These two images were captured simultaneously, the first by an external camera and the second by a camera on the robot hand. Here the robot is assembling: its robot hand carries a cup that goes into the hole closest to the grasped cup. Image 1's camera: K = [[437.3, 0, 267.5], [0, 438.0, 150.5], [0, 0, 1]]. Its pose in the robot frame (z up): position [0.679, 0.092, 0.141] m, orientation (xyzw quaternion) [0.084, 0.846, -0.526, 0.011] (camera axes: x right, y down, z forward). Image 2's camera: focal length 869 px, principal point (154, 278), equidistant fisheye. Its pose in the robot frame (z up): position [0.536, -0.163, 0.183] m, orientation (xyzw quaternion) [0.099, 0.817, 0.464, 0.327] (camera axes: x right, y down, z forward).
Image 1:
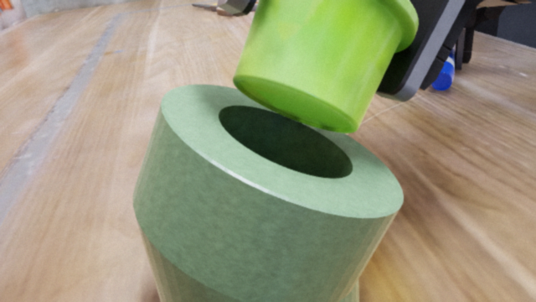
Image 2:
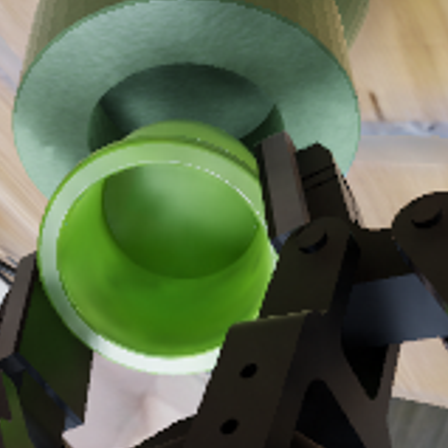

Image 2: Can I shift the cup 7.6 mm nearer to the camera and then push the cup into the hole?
Not yet. Swing the cup's back end 6° to the right and 26° further from the camera, pivoting on its leading end. Then make that move, and slide it straight in.
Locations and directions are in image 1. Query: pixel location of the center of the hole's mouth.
(286, 138)
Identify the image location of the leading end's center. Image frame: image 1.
(293, 107)
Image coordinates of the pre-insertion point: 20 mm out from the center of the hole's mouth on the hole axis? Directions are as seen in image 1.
(311, 82)
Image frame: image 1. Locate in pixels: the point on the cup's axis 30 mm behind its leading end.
(329, 18)
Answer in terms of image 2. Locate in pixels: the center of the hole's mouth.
(186, 141)
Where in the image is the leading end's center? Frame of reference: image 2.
(182, 201)
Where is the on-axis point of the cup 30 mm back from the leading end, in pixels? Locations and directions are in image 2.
(166, 255)
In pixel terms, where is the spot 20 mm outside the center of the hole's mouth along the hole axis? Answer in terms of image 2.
(185, 203)
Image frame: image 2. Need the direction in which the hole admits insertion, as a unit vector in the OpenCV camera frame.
[0.03, -0.79, 0.61]
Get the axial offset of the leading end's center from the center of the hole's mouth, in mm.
12.4 mm
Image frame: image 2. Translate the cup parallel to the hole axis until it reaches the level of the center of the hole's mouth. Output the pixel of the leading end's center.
(182, 163)
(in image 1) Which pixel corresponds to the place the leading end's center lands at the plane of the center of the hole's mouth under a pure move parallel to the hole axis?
(278, 143)
